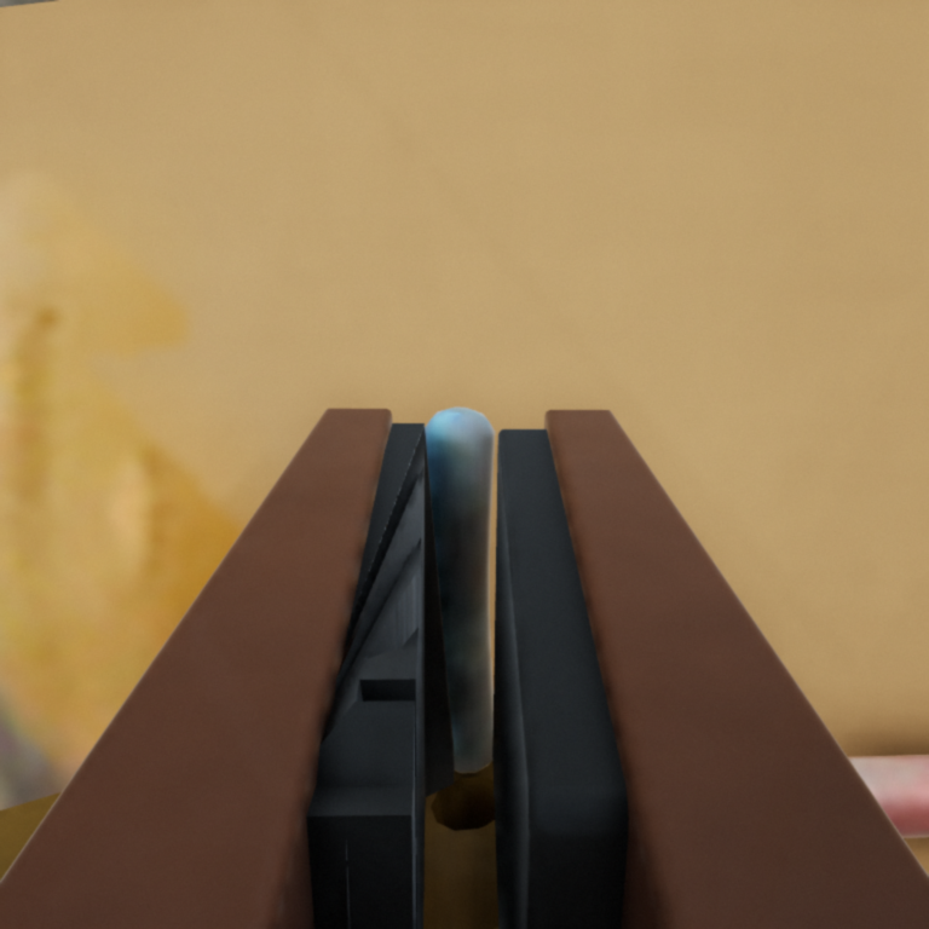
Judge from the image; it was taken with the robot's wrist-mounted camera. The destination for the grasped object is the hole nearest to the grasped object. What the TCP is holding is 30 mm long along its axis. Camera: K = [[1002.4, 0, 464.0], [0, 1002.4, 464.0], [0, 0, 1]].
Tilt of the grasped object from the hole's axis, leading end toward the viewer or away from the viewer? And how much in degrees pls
1.8° away
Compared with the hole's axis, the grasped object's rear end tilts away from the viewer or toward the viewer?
Toward
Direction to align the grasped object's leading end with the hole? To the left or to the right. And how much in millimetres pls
0.4 mm left
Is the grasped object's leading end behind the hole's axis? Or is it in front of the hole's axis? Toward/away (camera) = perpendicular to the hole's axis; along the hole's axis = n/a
Behind
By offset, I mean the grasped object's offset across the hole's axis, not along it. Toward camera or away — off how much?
2.8 mm away from the camera.
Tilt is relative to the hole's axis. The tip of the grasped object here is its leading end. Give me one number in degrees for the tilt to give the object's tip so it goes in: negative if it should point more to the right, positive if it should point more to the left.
-6.0°
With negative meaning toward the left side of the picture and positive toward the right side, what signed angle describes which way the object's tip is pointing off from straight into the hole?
-6.0°
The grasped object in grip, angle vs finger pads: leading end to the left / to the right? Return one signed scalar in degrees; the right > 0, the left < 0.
1.4
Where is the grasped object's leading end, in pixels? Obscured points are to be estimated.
(468, 761)
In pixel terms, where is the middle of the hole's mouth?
(469, 802)
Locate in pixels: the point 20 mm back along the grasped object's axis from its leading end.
(462, 545)
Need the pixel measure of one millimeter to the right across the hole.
12.9
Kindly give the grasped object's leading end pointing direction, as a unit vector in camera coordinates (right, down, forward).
[0.02, 0.90, 0.44]
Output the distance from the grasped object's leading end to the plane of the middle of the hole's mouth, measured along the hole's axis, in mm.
1.5
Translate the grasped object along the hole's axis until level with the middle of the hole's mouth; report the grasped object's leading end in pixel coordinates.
(470, 776)
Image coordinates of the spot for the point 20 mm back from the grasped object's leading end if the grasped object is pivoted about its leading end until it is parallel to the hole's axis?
(432, 544)
